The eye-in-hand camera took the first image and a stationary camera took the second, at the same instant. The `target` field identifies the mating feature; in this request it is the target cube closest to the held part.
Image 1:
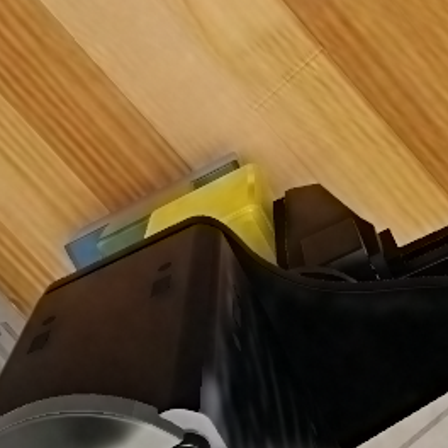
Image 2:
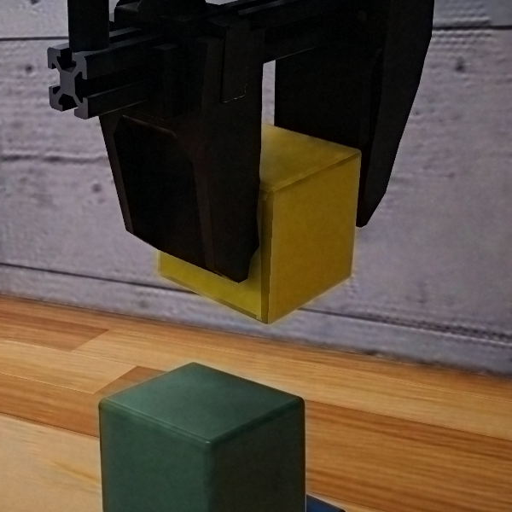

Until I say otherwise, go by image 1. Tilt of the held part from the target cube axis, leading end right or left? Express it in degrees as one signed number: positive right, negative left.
2.0

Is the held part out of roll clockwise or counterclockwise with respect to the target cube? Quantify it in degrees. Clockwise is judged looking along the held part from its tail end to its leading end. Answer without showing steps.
counterclockwise, 0.7°

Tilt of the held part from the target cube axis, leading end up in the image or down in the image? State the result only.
up

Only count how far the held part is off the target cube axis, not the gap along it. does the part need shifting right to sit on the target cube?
no

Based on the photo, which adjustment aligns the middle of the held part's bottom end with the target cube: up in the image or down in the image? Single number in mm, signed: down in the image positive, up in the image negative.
12.4

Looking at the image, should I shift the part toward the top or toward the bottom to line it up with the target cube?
Shift it toward the bottom of the image.
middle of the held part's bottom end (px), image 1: [230, 236]
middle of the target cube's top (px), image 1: [166, 267]
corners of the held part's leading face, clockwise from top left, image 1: [147, 212], [255, 158], [310, 260], [206, 310]
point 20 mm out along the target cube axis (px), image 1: [161, 287]
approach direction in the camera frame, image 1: [-0.06, -0.11, 0.99]
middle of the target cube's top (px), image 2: [200, 396]
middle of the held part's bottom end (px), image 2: [253, 277]
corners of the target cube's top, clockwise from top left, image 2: [94, 397], [193, 358], [308, 395], [208, 444]
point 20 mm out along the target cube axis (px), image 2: [197, 300]
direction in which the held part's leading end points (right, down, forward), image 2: [0.04, 0.92, 0.39]
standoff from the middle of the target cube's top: 19.2 mm
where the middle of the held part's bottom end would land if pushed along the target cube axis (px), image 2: [254, 363]
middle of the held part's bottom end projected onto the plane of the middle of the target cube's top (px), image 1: [229, 222]
